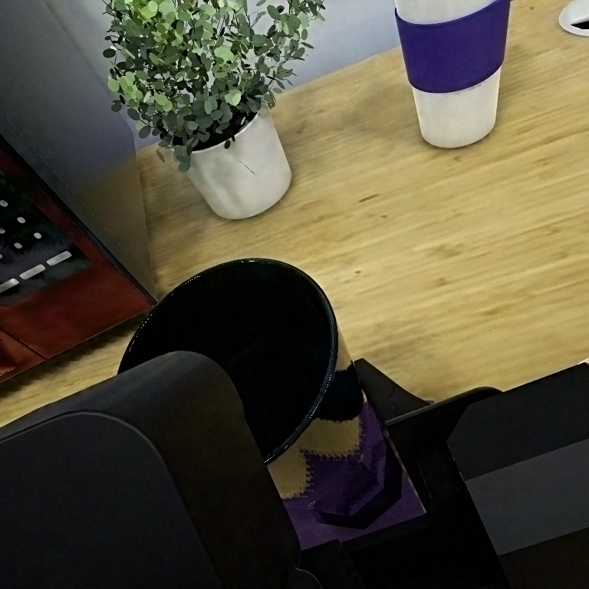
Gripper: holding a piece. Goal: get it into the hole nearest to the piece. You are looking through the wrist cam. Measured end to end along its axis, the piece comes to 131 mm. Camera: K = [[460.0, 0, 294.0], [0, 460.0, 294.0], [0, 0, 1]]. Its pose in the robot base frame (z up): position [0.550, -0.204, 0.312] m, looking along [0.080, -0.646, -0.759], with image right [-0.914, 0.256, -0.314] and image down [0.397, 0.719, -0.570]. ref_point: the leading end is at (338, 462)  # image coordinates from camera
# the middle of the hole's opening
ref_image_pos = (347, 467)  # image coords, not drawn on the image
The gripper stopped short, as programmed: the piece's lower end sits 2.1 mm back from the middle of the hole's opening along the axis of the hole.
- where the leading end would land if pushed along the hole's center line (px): (339, 463)
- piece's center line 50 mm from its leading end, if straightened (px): (311, 429)

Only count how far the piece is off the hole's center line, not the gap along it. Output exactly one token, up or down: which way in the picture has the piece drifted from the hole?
up

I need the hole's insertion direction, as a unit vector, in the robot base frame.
[0.00, 0.00, -1.00]

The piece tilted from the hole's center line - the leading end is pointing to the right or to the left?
right

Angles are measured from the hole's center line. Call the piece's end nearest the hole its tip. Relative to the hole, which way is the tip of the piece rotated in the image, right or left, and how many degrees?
Right, 2.7 degrees

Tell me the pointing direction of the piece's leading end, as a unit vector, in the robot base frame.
[-0.06, -0.02, -1.00]

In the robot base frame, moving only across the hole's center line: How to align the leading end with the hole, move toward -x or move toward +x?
-x

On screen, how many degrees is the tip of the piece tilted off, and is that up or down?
2.1°, up

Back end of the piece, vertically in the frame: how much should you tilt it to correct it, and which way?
2.1°, up
